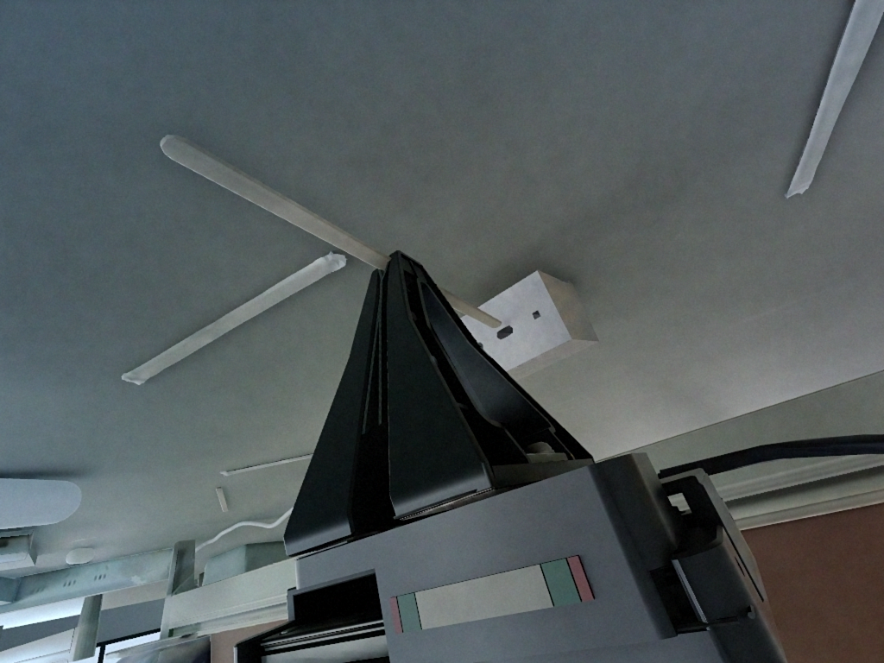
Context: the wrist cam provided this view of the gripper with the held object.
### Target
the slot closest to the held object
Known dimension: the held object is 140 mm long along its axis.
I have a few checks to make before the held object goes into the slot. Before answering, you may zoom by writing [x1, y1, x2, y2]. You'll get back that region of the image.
[450, 290, 550, 390]
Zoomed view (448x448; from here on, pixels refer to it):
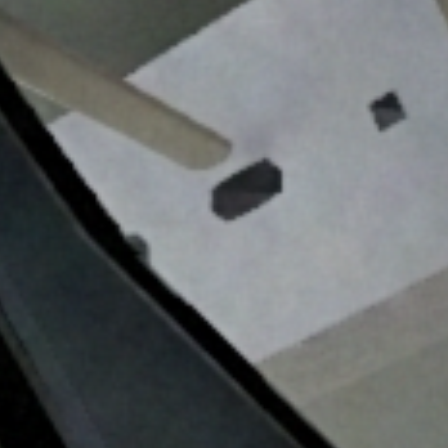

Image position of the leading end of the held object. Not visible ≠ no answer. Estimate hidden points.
(218, 160)

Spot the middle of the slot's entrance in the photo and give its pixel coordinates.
(245, 190)

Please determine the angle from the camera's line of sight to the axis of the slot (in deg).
25.9°

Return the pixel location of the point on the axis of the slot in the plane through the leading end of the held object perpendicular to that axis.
(229, 188)

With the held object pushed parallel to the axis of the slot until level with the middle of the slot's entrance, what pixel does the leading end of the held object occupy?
(234, 162)

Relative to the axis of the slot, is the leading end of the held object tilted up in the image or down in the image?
Down

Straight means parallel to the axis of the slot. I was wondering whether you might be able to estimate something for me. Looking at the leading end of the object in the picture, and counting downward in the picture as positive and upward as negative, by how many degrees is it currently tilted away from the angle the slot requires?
+11.2°

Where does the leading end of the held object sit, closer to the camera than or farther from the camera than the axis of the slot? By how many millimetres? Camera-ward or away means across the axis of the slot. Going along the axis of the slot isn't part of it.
Farther, 2 mm

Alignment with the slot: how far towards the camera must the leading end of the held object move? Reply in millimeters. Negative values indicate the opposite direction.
2

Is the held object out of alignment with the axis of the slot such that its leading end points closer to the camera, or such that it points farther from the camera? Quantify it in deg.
Closer, 1.4°
